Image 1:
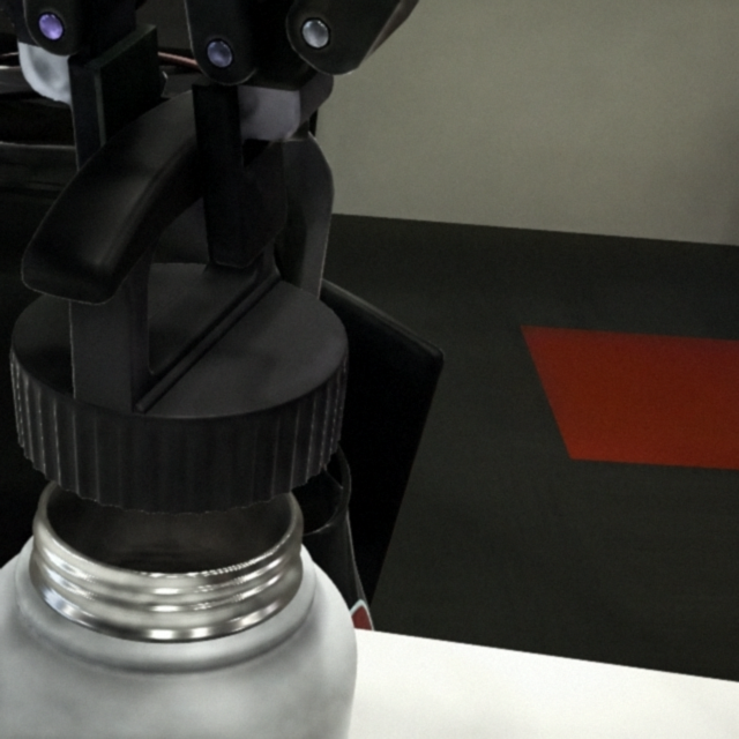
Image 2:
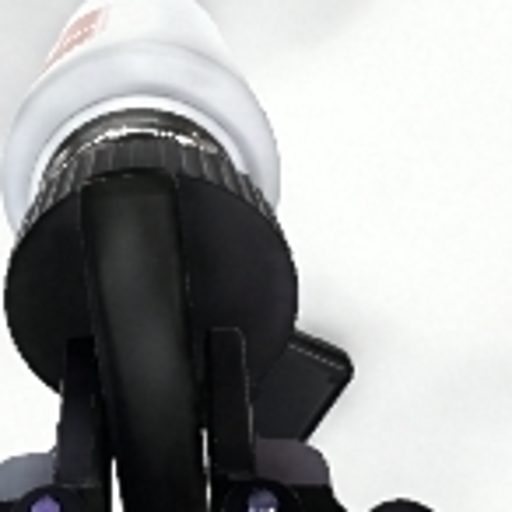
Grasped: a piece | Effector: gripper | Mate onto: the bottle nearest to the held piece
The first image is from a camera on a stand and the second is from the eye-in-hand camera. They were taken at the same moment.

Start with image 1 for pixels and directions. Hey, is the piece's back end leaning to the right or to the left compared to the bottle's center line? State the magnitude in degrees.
2° left
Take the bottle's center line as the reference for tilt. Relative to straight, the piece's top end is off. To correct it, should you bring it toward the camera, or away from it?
away
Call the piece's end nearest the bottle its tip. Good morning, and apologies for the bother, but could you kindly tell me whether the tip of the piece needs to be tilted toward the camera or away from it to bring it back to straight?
Toward
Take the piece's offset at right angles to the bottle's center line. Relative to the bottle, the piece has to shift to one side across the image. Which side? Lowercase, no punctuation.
left
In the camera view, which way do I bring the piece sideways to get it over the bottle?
To the left
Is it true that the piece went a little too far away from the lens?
No
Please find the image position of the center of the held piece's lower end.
[181, 424]
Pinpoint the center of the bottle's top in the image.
[170, 504]
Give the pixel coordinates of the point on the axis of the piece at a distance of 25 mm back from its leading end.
[182, 320]
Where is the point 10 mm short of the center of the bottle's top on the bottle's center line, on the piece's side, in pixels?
[172, 464]
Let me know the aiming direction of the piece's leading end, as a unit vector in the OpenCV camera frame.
[-0.07, 0.87, 0.48]
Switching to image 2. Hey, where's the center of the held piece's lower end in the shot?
[149, 263]
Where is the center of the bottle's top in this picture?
[139, 228]
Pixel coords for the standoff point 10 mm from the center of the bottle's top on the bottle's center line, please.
[139, 241]
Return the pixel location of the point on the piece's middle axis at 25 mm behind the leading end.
[151, 315]
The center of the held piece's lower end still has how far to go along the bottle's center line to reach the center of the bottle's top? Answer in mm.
21.1 mm
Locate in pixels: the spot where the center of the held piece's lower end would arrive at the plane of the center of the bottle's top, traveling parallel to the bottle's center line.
[148, 231]
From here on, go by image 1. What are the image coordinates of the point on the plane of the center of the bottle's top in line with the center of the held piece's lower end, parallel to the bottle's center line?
[177, 509]
